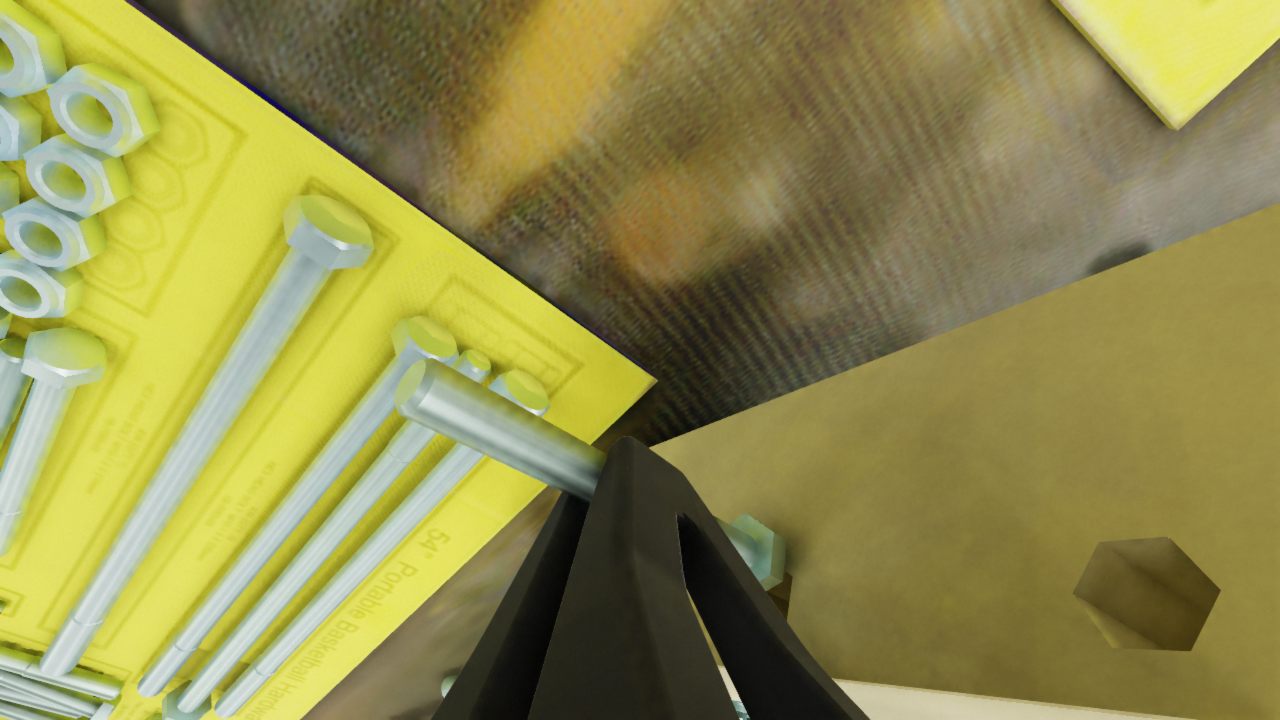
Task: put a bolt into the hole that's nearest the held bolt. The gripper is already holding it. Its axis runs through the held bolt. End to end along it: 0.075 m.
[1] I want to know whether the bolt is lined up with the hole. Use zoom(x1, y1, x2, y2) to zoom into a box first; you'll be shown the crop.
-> zoom(450, 270, 890, 710)
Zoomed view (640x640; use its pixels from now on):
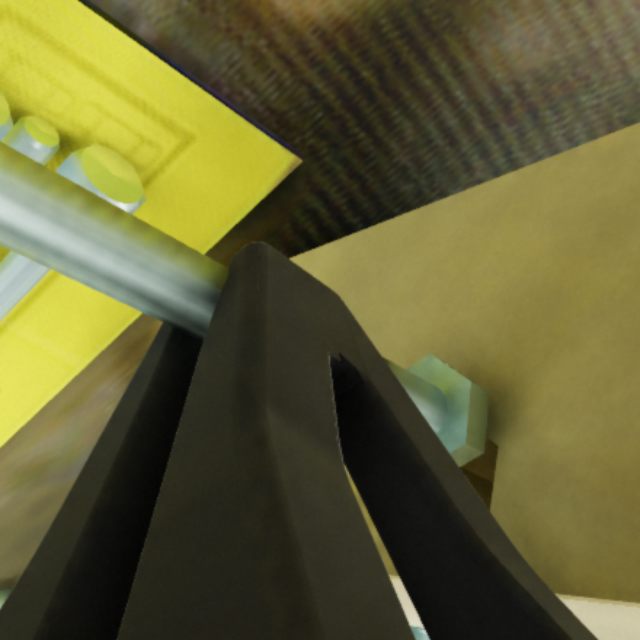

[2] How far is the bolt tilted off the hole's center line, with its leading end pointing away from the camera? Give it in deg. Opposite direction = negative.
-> 17

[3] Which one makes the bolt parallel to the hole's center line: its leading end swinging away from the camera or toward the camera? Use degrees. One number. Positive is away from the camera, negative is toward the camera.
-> -17

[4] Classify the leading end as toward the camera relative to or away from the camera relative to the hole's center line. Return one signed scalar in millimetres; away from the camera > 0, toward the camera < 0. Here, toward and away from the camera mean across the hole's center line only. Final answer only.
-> 2.5

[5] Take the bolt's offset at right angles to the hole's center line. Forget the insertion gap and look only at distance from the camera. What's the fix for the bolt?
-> Move it toward the camera.
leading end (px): [445, 422]
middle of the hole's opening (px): [455, 479]
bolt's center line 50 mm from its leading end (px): [170, 280]
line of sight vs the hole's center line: 50°
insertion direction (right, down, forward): [0.81, 0.48, 0.35]
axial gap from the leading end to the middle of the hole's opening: 2.6 mm
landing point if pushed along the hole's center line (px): [460, 429]
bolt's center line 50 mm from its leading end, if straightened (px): [112, 260]
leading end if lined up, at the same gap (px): [440, 472]
